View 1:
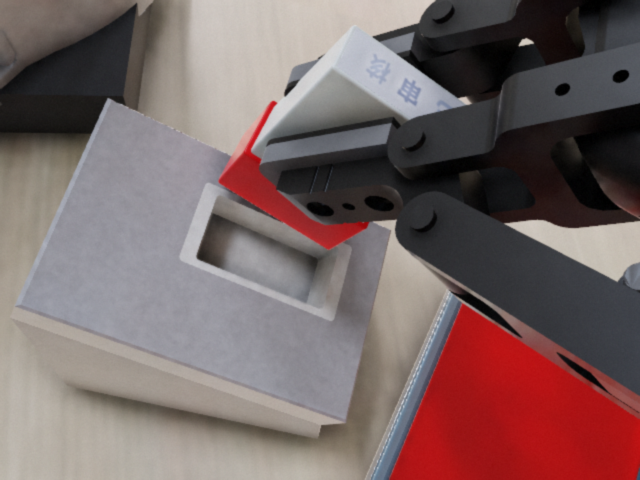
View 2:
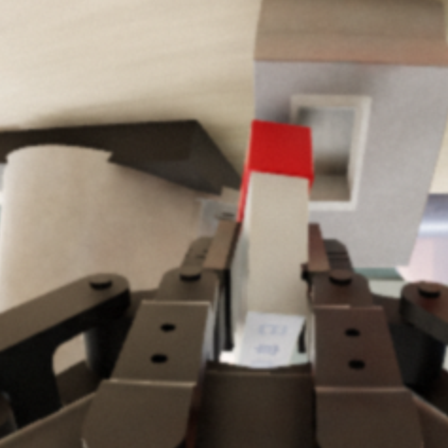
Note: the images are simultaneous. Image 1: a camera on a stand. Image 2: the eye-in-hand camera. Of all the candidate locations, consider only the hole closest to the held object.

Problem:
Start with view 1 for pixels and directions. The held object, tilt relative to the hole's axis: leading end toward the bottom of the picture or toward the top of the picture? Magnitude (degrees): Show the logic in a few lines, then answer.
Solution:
Leading end at (287, 192)
50 mm back along its center line: (372, 119)
If it were straight, that would be at (375, 122)
The difference has a component of 2.1 px toward the top of the picture
At about 4.03 px/mm, that's 2.1 / 4.03 = 0.5 mm
Its rear end leans asin(0.5 / 50) = 1° that way, so its leading end points toward the bottom of the picture
Answer: down, 1°
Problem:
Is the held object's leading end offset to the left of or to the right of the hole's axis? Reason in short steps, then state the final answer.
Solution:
Leading end at (287, 192), hole at (270, 252)
Gap along the axis ≈ 4.2 mm
Pushed straight in, it lands at (281, 196)
Its miss has a component of 9.5 px right
Scale that way ≈ 3.26 px/mm
Offset = 9.5 / 3.26 = 2.9 mm
Answer: right
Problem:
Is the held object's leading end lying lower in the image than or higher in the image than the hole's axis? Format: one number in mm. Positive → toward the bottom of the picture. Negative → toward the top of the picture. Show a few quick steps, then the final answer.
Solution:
Leading end at (287, 192), hole at (270, 252)
Gap along the axis ≈ 4.2 mm
Pushed straight in, it lands at (281, 196)
Its miss has a component of 57.4 px toward the top of the picture
Scale that way ≈ 3.32 px/mm
Offset = 57.4 / 3.32 = 17.3 mm
Answer: -17.3
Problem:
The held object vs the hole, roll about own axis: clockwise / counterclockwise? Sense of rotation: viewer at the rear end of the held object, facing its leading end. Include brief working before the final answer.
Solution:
Across its leading end, its midline runs from (230, 157) to (340, 225)
Matched to the hole, that would run from (227, 165) to (343, 217)
So it's rolled about 9° clockwise
Answer: clockwise
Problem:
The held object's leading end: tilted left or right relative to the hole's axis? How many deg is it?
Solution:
right, 1°
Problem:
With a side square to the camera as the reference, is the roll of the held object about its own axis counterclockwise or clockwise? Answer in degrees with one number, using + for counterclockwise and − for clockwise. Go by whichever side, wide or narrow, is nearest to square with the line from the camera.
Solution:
21
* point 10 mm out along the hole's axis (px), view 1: (284, 243)
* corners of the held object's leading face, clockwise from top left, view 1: (244, 132), (351, 201), (329, 251), (216, 182)
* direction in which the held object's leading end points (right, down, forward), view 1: [-0.43, 0.27, 0.86]
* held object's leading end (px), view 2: (272, 169)
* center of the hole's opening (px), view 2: (326, 157)
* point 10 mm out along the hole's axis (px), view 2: (328, 178)
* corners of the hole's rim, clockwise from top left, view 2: (297, 105), (363, 107), (350, 202), (293, 201)
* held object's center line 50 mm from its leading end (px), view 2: (268, 299)
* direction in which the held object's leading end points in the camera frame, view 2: [0.01, -0.68, 0.73]
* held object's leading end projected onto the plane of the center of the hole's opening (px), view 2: (272, 161)
